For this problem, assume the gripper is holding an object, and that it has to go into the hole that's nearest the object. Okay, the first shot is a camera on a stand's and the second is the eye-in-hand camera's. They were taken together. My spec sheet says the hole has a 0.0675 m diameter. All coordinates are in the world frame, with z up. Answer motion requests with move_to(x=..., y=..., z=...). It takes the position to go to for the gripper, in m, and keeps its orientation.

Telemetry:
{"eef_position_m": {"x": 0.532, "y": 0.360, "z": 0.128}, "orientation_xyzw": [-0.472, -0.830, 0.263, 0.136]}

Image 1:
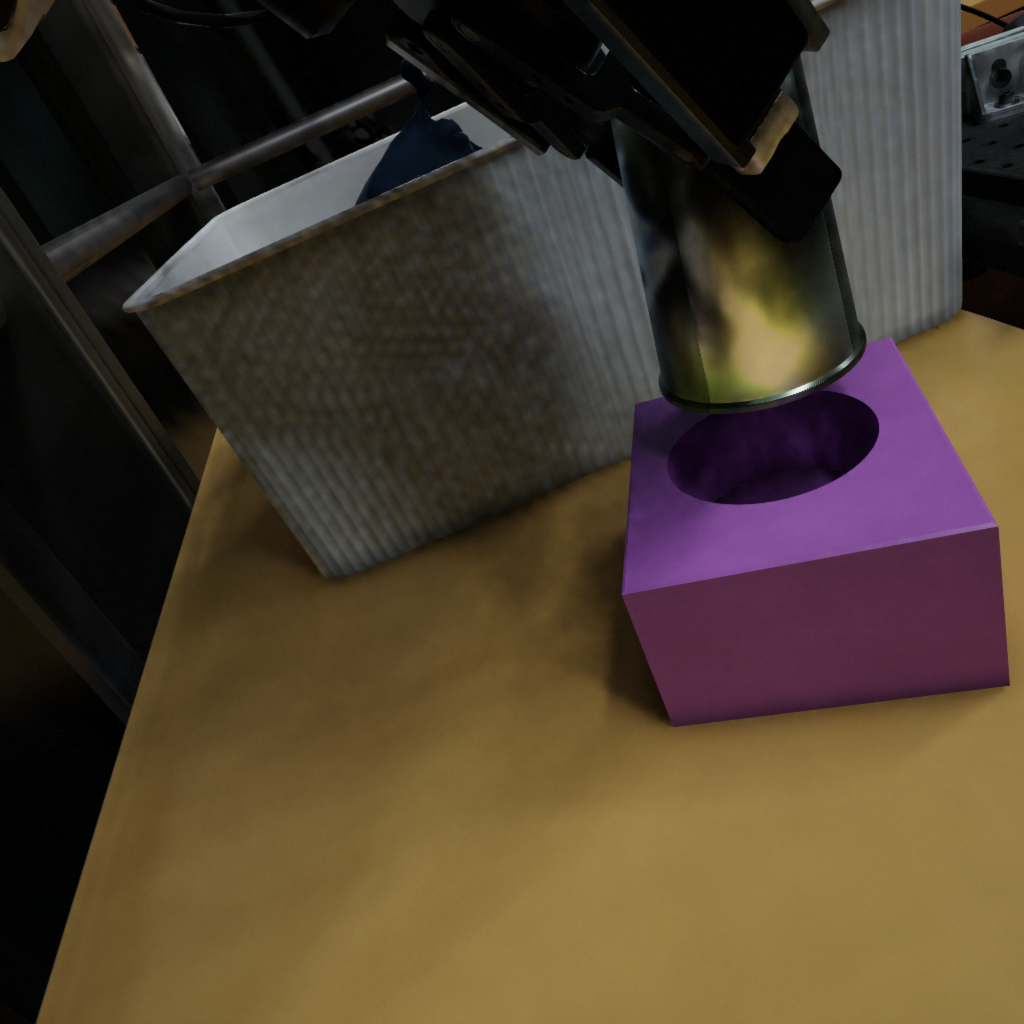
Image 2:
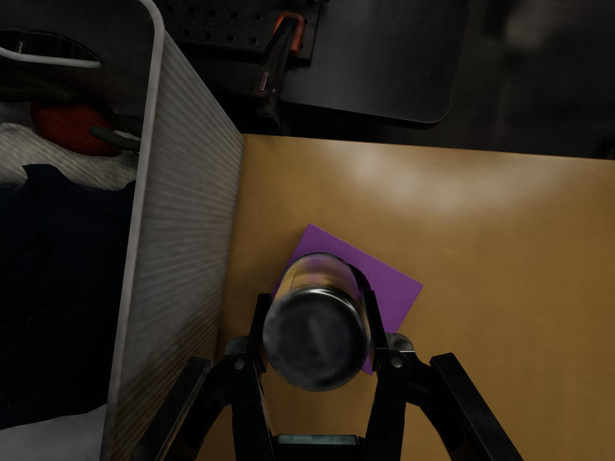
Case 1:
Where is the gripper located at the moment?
{"x": 0.532, "y": 0.360, "z": 0.128}
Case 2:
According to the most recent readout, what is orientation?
[-0.472, -0.830, 0.263, 0.136]
